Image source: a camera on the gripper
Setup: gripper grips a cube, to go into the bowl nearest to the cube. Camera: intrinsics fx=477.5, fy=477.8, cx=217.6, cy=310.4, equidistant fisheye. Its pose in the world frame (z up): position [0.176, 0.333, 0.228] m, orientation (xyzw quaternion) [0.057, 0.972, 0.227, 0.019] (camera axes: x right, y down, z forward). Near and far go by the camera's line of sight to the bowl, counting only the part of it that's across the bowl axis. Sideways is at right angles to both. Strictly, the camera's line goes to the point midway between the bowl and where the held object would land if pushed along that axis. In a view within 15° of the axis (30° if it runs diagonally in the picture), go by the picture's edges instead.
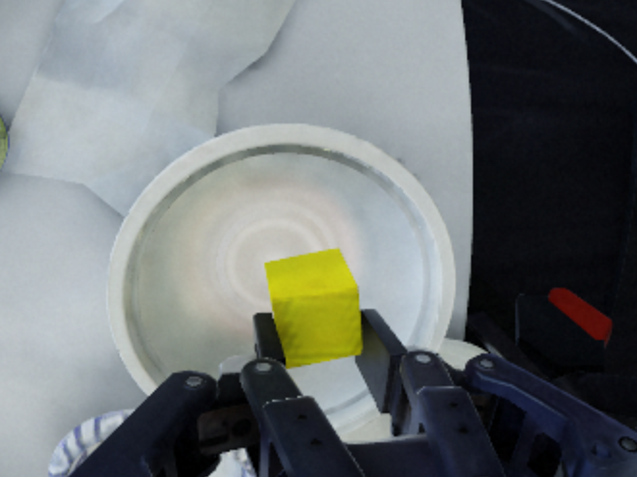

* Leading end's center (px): (306, 286)
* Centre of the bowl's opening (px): (288, 309)
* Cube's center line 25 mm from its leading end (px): (318, 323)
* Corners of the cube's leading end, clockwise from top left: (263, 261), (339, 246), (346, 310), (276, 324)
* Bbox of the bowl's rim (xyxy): [125, 145, 439, 433]
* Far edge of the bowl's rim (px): (325, 426)
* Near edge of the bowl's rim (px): (232, 153)
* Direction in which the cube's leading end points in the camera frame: [0.00, -0.55, 0.84]
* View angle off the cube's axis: 32°
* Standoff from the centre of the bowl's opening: 13 mm
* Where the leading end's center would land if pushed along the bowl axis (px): (302, 274)
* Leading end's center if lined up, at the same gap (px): (291, 323)
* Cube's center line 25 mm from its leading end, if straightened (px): (318, 316)
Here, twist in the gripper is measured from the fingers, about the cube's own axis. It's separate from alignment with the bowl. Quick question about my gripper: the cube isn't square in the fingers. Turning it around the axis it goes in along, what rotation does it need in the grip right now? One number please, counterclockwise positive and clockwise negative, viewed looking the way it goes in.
-11°
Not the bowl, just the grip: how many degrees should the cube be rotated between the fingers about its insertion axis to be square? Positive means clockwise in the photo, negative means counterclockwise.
11°
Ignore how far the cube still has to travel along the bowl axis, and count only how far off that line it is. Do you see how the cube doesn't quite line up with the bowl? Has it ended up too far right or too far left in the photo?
It's ended up too far right.
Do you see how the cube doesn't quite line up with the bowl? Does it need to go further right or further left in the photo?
It needs to go further left.
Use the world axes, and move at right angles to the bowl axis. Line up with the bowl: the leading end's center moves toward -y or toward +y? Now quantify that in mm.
+y, 15 mm
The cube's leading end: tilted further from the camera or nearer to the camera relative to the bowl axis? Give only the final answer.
Nearer
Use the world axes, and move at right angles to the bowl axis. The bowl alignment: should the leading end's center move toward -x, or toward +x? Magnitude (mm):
+x, 7 mm
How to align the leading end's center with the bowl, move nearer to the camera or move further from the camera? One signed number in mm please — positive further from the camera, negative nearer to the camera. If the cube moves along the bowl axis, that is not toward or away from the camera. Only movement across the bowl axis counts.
13
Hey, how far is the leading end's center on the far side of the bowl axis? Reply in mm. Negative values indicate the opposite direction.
-13
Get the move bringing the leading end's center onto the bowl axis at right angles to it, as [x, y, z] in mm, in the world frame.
[6.8, 15.5, 0.0]
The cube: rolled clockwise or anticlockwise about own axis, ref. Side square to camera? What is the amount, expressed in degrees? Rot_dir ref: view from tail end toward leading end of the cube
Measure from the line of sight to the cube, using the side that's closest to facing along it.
Clockwise, 7°
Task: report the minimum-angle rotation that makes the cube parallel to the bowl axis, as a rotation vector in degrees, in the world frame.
[7, 0, 0]
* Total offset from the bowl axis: 17 mm
